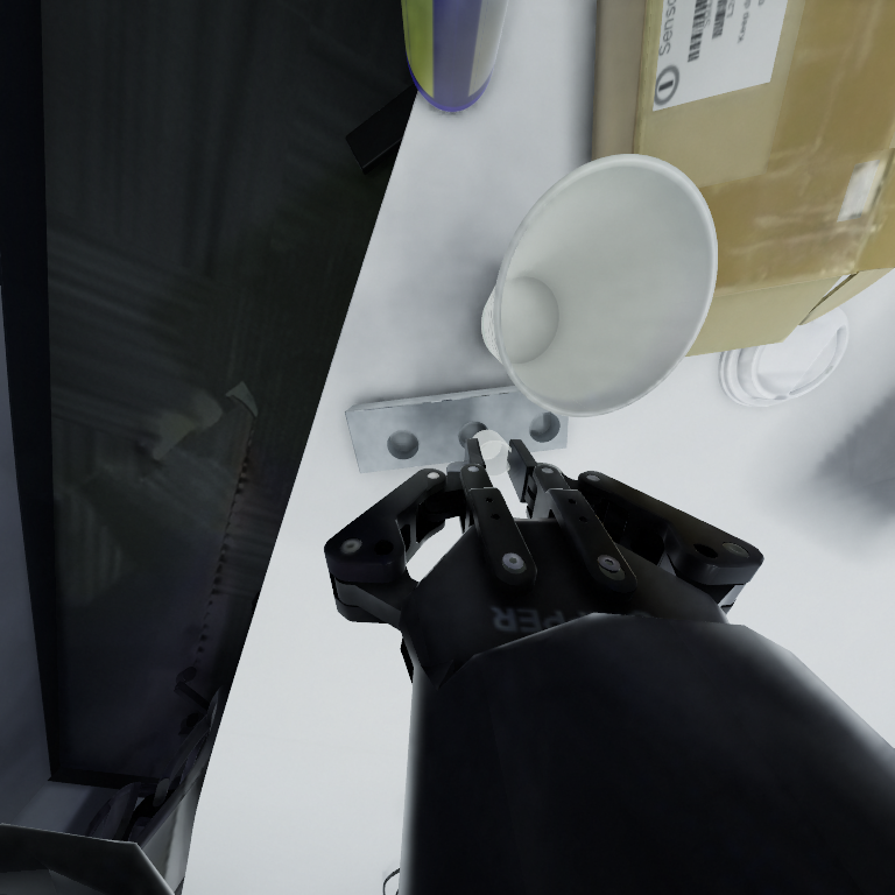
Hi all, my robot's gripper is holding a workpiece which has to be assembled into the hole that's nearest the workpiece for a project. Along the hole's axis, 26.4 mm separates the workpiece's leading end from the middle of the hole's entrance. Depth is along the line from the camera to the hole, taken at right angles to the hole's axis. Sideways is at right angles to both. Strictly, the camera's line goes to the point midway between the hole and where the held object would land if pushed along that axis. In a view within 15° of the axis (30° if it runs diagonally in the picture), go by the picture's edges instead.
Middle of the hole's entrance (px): [474, 436]
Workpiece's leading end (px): [486, 445]
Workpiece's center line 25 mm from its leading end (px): [493, 457]
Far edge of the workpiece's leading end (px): [493, 458]
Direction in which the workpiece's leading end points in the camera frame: [-0.02, -0.30, 0.95]
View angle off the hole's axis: 21°
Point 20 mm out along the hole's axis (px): [478, 445]
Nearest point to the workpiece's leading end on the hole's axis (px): [479, 448]
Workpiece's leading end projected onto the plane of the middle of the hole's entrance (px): [480, 433]

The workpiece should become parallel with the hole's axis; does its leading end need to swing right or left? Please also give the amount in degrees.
0°

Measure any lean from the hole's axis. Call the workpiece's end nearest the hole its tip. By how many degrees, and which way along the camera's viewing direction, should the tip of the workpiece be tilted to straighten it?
4° toward the camera

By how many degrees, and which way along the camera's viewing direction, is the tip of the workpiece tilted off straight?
4° away from the camera
